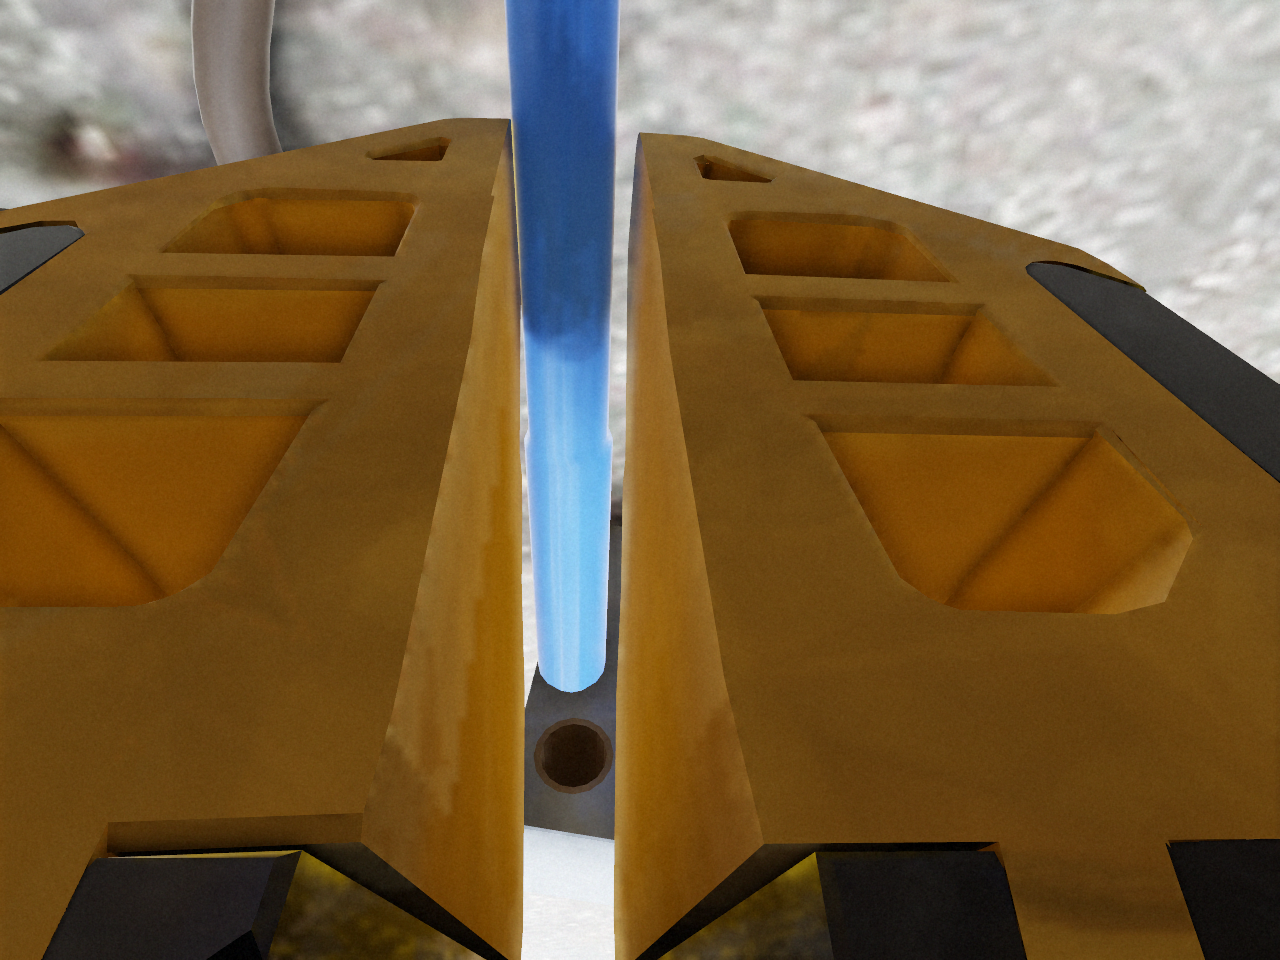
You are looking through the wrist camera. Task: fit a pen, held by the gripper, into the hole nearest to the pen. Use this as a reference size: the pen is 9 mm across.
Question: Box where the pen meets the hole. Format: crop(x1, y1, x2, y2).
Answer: crop(360, 480, 730, 850)
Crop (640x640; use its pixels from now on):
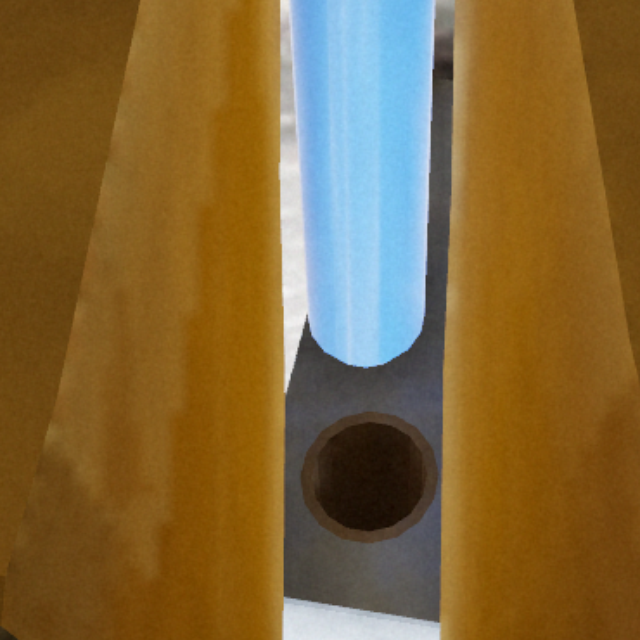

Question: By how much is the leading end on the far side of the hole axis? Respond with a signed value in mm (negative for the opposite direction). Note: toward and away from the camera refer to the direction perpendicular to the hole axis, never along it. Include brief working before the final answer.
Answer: Leading end at [366, 329], hole at [369, 475]
Gap along the axis ≈ 17.9 mm
Pushed straight in, it lands at [369, 432]
Its miss has a component of 42.5 px farther from the camera
Scale that way ≈ 10.7 px/mm
Offset = 42.5 / 10.7 = 4.0 mm
Answer: 4.0

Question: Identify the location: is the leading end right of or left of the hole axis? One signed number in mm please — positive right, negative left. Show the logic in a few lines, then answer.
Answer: Leading end at [366, 329], hole at [369, 475]
Gap along the axis ≈ 17.9 mm
Pushed straight in, it lands at [369, 432]
Its miss has a component of 1.7 px right
Scale that way ≈ 11.38 px/mm
Offset = 1.7 / 11.38 = 0.1 mm
Answer: 0.1

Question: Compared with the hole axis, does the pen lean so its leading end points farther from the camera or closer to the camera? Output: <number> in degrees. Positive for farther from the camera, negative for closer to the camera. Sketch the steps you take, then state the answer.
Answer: If it were straight, the pen would be seen about 30° from end-on
It's seen about 34° from end-on
Its back end leans 34 - 30 = 4° farther from the camera, so its leading end points closer to the camera
Answer: -4
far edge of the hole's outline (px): [367, 422]
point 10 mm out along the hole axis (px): [367, 421]
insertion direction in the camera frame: [-0.04, 0.68, 0.73]
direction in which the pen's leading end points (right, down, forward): [-0.05, 0.73, 0.68]
